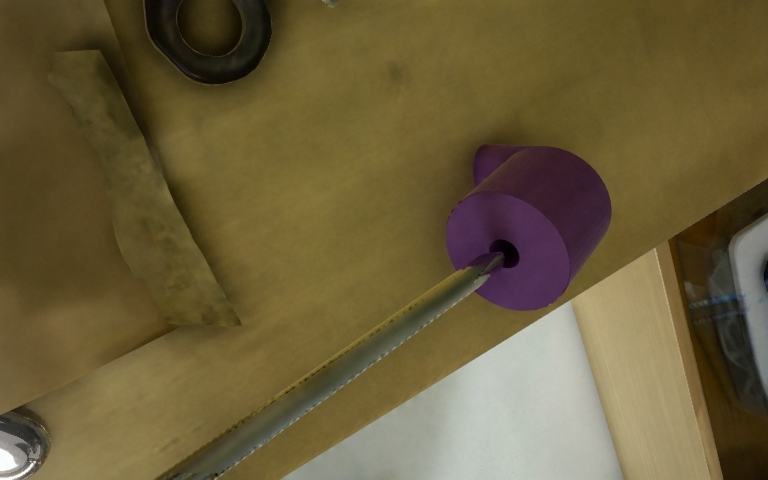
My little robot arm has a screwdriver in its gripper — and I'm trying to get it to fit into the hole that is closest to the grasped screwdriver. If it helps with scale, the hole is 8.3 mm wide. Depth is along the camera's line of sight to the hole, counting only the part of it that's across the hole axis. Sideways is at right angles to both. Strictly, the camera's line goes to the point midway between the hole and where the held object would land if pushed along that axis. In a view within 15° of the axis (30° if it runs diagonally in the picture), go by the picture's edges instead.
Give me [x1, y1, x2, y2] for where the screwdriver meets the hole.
[420, 220, 540, 340]
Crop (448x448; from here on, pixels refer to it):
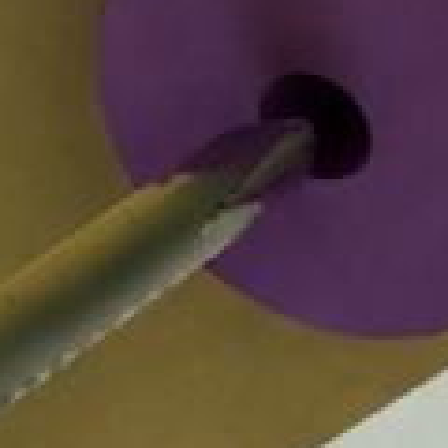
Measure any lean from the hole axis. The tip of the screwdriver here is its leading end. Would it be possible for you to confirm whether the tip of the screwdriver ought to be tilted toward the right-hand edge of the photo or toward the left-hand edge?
It ought to be tilted toward the left-hand edge.
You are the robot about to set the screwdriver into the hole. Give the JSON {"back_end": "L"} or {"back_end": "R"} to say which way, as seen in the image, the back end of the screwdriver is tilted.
{"back_end": "L"}
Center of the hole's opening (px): (314, 127)
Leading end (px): (304, 132)
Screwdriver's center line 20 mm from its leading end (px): (113, 268)
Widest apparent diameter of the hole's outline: 125 px
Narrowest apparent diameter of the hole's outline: 94 px
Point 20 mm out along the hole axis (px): (170, 285)
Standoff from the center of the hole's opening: 2 mm
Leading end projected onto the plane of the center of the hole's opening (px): (314, 121)
